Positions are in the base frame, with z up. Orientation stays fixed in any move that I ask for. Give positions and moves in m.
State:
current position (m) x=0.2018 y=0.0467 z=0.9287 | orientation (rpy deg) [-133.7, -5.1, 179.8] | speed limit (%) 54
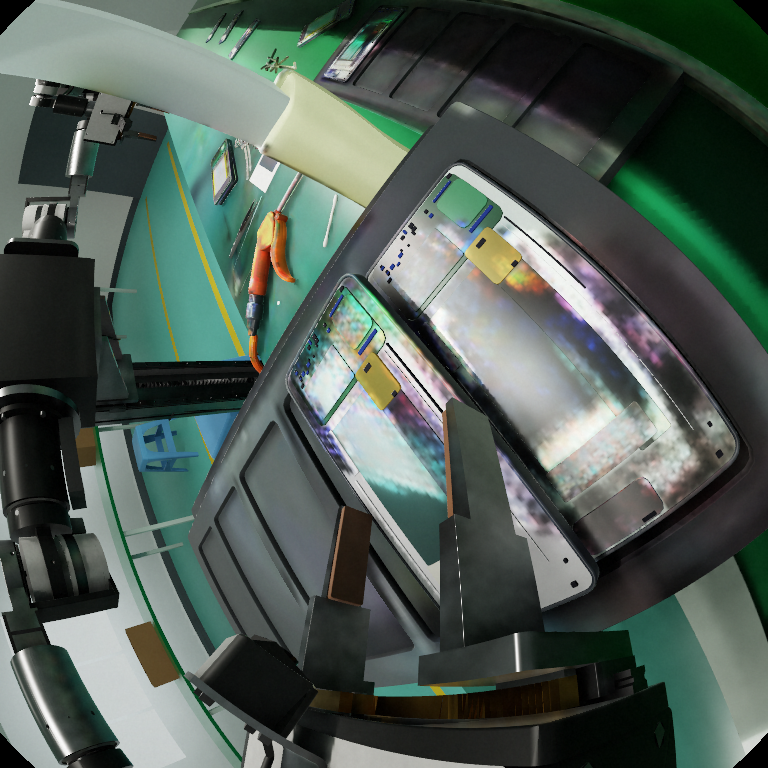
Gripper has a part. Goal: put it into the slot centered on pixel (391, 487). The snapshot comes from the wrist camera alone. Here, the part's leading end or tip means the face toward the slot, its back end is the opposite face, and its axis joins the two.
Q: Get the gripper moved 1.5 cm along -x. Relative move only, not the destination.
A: x=-0.0150 y=0.0000 z=0.0000
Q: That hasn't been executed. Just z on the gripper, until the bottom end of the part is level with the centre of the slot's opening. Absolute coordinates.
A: x=0.2018 y=0.0467 z=0.9194
